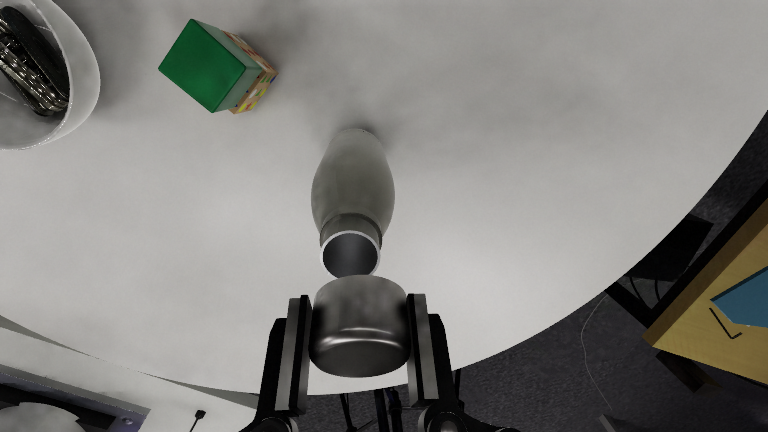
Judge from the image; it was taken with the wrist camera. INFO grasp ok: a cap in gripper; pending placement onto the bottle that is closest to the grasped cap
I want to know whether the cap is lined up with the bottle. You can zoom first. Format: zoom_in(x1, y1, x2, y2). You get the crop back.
zoom_in(260, 180, 460, 380)
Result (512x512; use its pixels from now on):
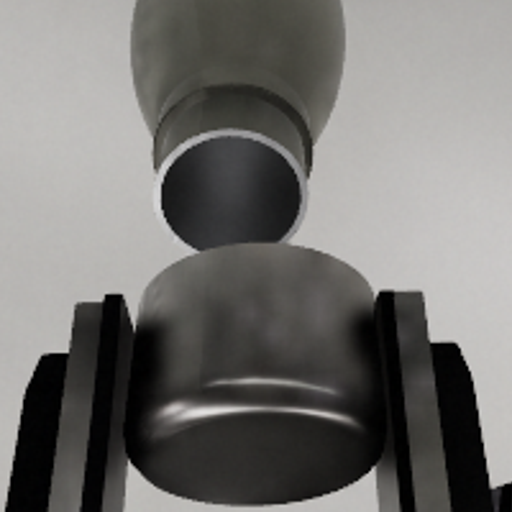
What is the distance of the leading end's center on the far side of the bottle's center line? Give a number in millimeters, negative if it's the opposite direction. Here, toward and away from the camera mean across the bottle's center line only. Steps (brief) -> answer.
Leading end at (258, 305), bottle at (231, 199)
Gap along the axis ≈ 35.1 mm
Pushed straight on, it lands at (258, 197)
Its miss has a component of 1.9 px toward the camera
Scale that way ≈ 4.2 px/mm
Offset = 1.9 / 4.2 = 0.5 mm
So: -0.5
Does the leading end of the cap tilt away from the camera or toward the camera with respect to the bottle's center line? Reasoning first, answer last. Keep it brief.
If it were straight, the cap would be seen about 38° from end-on
It's seen about 58° from end-on
Its tail end leans 58 - 38 = 20° away from the camera, so its leading end points toward the camera
So: Toward
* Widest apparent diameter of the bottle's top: 155 px
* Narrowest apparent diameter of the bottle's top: 133 px
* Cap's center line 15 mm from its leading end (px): (258, 390)
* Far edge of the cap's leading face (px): (255, 363)
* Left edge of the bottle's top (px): (151, 197)
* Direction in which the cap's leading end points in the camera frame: [-0.05, -0.69, 0.72]
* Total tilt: 20 deg
